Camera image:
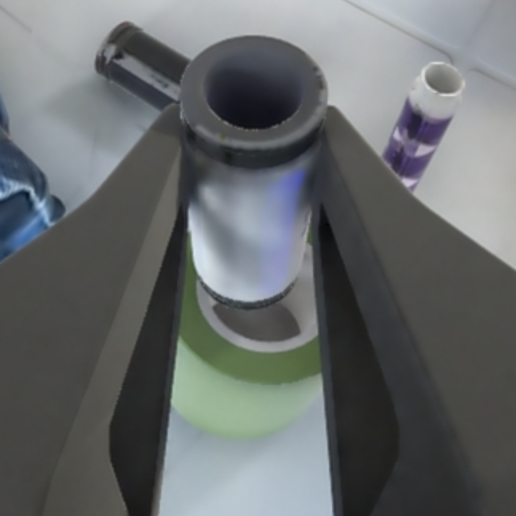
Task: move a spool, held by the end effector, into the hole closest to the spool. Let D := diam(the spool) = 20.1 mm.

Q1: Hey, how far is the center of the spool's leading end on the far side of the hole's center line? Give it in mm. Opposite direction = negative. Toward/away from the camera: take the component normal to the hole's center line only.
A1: +2.9
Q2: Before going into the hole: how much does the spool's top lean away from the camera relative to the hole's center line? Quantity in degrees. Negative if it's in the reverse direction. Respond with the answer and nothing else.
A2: -2
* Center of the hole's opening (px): [267, 288]
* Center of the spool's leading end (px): [247, 265]
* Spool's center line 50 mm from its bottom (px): [253, 117]
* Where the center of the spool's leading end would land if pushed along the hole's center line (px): [246, 269]
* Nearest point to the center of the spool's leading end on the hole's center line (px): [268, 284]
